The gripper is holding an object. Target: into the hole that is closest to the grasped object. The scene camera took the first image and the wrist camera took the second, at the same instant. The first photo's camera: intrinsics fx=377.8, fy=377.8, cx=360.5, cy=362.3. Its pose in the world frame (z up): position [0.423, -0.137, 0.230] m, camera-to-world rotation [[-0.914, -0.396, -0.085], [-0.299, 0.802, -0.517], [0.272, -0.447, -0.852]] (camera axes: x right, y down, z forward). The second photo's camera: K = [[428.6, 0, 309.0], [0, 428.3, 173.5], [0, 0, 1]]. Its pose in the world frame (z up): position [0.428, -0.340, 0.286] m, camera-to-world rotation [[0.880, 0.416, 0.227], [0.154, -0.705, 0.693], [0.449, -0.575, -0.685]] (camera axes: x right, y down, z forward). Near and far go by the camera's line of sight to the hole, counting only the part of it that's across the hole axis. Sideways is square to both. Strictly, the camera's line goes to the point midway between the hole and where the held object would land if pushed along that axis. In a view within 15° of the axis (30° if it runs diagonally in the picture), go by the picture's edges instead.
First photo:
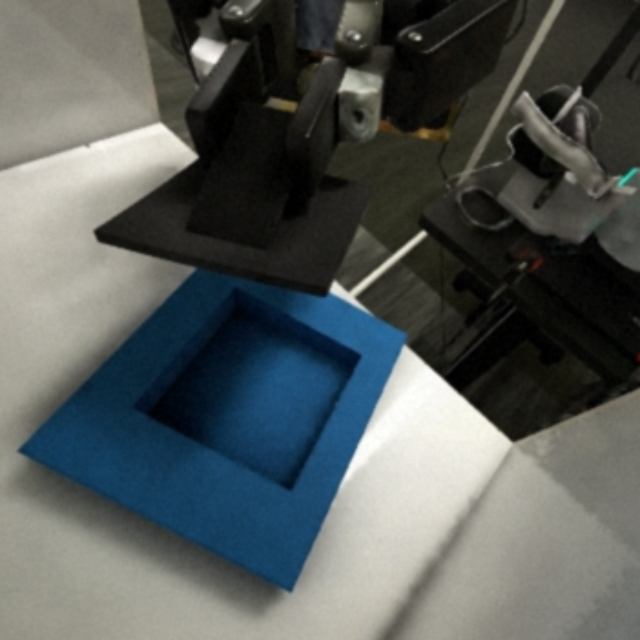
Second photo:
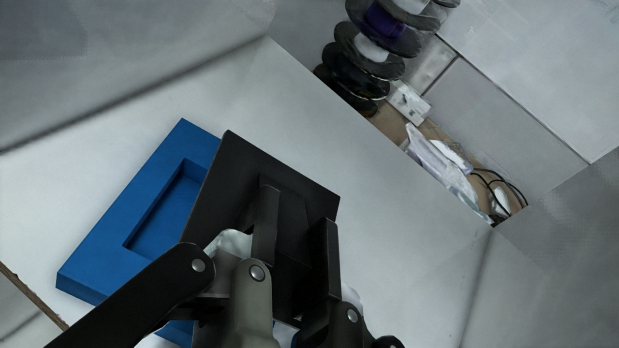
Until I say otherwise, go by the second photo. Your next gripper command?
Tilt the object's back end 14° to the left and 8° away from the viewer, pivoting on its lower end. Roll it 9° clockwise, as seen from its back end. Shift the object 22.8 mm to the left and 25.1 mm away from the viewer. Then guide it straight in.
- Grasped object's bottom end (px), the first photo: (258, 217)
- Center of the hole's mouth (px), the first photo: (260, 378)
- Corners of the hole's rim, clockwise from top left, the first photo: (235, 286), (362, 355), (290, 491), (131, 407)
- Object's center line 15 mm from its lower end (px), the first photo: (255, 170)
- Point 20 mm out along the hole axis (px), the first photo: (262, 356)
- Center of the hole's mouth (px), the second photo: (211, 225)
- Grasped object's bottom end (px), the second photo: (263, 230)
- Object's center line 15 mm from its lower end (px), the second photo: (282, 222)
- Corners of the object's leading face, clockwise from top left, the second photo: (223, 132), (335, 199), (306, 334), (162, 275)
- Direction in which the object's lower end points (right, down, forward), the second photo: [-0.59, 0.34, 0.74]
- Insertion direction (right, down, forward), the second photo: [-0.45, 0.57, 0.68]
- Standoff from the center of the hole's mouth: 55.7 mm
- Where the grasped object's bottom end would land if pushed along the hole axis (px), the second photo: (223, 282)
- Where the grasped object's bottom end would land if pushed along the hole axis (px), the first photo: (253, 311)
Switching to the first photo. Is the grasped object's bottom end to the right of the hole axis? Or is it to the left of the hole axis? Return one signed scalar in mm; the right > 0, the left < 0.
-5.1
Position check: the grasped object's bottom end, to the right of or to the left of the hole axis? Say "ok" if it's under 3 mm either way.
Left
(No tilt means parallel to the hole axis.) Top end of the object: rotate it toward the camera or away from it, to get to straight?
Toward
